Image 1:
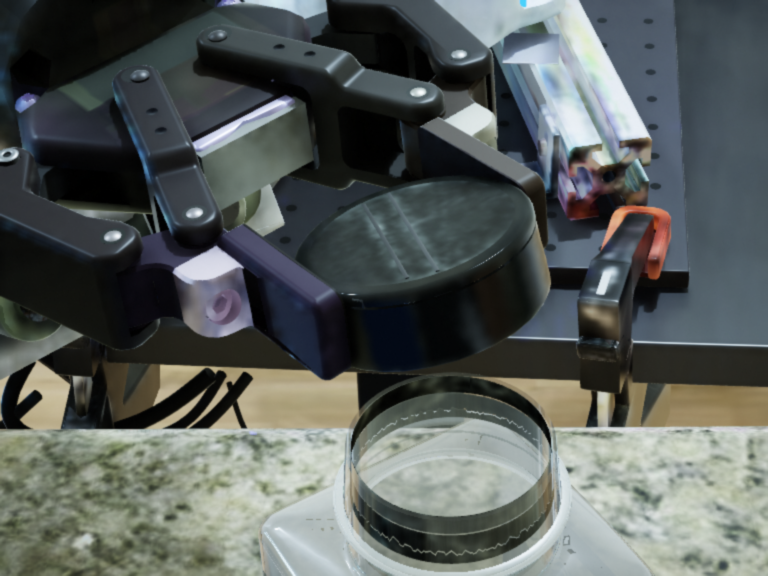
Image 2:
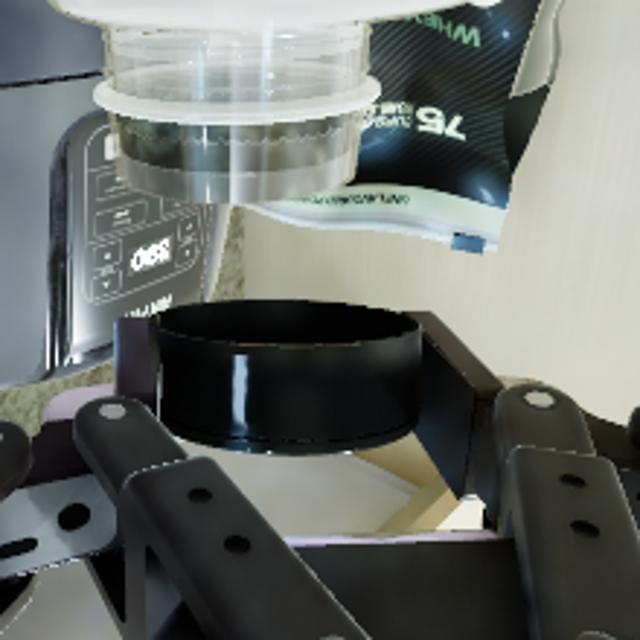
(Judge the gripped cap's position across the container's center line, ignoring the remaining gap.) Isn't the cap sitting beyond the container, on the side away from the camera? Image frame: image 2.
No
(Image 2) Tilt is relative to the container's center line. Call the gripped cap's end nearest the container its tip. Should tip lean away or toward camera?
toward
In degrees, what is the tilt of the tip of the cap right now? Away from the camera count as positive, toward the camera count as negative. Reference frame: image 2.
+17°
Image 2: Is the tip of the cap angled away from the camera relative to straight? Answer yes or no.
yes
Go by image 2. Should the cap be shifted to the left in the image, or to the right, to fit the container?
It should be shifted to the left.
